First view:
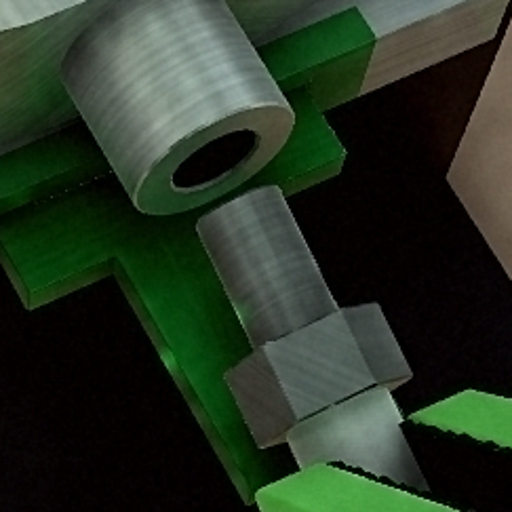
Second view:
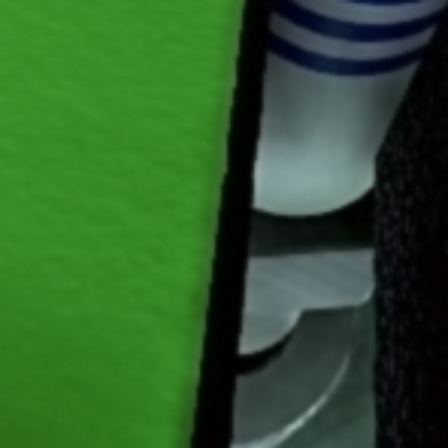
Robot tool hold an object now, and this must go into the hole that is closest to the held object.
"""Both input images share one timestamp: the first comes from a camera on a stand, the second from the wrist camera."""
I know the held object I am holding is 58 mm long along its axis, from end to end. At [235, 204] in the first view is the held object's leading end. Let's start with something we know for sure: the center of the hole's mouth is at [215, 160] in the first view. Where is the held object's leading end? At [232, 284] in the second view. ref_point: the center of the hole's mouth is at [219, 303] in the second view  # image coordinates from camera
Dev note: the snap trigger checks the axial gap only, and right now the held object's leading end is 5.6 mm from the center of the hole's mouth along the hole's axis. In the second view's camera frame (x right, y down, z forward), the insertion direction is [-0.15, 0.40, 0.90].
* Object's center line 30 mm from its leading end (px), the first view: [357, 455]
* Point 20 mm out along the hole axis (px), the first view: [305, 312]
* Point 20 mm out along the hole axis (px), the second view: [242, 236]
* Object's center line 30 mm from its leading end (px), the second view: [305, 68]
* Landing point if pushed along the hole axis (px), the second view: [226, 301]
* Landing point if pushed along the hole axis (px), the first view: [211, 163]
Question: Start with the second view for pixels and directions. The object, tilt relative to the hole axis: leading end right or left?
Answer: Left
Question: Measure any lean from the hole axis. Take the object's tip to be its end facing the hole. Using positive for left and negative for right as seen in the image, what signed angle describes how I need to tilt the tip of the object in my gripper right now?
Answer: -3°
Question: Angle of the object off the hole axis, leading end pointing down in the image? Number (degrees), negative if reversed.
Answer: +10
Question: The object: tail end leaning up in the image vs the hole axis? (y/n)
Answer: Yes
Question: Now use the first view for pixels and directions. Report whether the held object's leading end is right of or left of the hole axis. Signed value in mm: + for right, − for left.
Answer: -0.5
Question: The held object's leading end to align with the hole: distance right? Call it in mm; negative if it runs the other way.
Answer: +0.5
